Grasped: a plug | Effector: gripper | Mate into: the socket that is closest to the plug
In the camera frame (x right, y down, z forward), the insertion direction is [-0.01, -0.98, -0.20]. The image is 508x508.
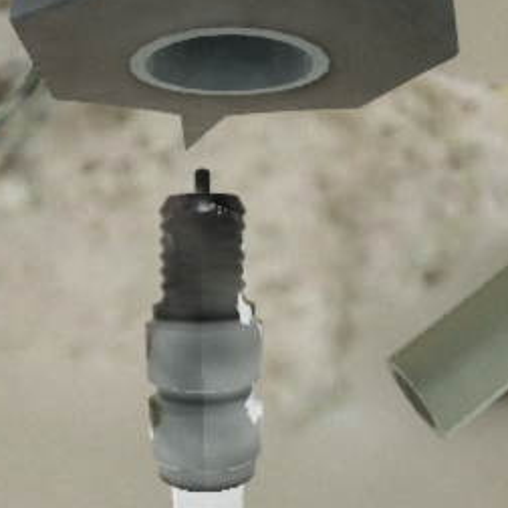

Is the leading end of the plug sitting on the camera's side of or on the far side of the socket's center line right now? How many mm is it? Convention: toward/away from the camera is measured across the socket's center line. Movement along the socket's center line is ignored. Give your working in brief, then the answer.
Leading end at (202, 167), socket at (229, 67)
Gap along the axis ≈ 12.1 mm
Pushed straight in, it lands at (202, 92)
Its miss has a component of 25.0 px away from the camera
Scale that way ≈ 2.16 px/mm
Offset = 25.0 / 2.16 = 11.6 mm
=> far side, 11.6 mm
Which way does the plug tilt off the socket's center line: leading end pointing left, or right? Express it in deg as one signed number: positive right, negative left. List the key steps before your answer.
Leading end at (202, 167)
50 mm back along its center line: (206, 476)
If it were straight, that would be at (207, 476)
The difference has a component of 0.4 px left
At about 5.93 px/mm, that's 0.4 / 5.93 = 0.1 mm
Its rear end leans asin(0.1 / 50) = 0° that way
=> 0
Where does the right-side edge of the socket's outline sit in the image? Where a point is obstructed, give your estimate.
(313, 69)
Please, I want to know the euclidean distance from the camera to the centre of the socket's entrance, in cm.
7.0 cm
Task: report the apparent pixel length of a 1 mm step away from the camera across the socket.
2.5
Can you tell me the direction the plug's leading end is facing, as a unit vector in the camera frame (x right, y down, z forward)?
[0.00, -0.98, -0.20]
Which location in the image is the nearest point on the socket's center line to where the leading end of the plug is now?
(229, 153)
